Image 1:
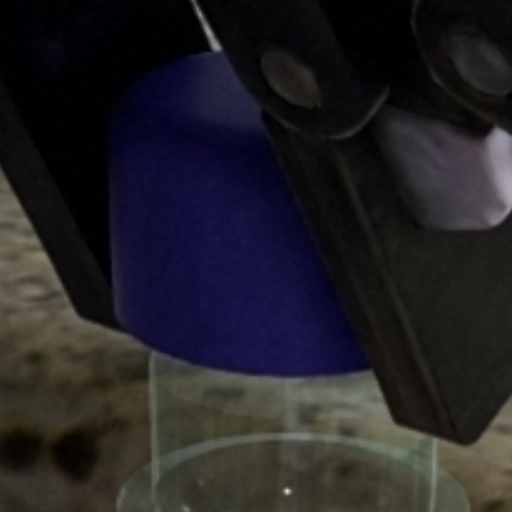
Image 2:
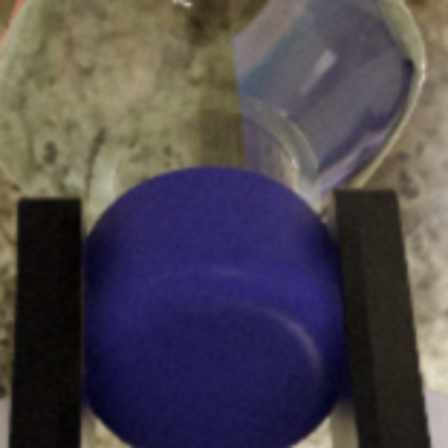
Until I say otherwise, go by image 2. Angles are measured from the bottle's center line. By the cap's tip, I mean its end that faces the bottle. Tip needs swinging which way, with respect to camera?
Away from the camera.
